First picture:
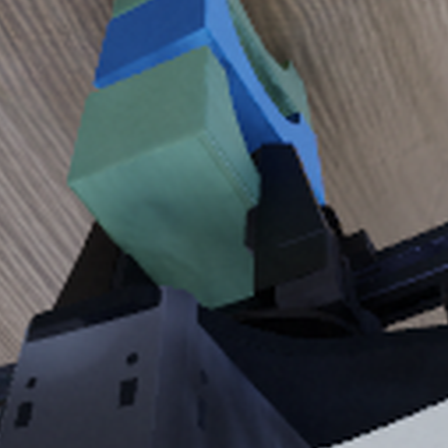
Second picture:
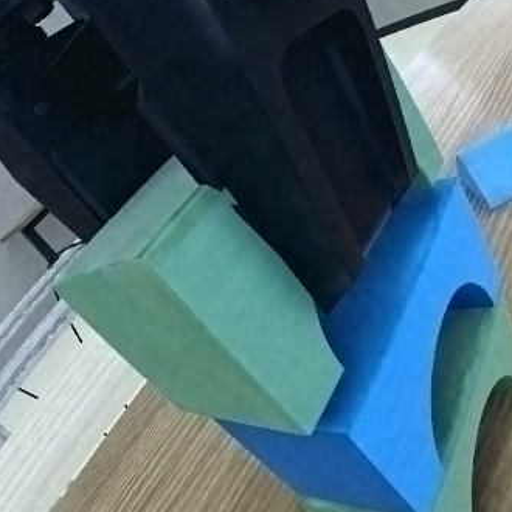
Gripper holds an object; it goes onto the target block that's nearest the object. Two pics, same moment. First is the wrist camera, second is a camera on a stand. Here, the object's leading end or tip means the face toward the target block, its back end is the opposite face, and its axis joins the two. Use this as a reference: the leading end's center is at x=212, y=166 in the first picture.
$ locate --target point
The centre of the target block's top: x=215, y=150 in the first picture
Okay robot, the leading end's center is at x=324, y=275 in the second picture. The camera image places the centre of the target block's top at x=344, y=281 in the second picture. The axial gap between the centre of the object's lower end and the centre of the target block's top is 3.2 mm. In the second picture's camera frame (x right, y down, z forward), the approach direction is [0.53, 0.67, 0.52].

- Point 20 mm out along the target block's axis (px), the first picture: x=214, y=208
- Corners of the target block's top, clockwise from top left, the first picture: x=89, y=83, x=206, y=25, x=328, y=207, x=221, y=250
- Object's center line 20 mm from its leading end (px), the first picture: x=210, y=226
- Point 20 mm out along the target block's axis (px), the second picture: x=282, y=191
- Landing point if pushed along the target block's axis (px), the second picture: x=333, y=288
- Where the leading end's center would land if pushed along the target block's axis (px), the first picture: x=212, y=157
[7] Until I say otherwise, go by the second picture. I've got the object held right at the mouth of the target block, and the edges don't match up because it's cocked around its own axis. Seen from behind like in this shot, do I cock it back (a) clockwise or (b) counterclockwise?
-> b
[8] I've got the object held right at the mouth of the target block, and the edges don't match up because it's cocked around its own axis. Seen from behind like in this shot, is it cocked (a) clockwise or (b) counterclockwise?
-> a
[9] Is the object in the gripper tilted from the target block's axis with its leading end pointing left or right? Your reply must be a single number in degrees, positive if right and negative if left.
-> 1
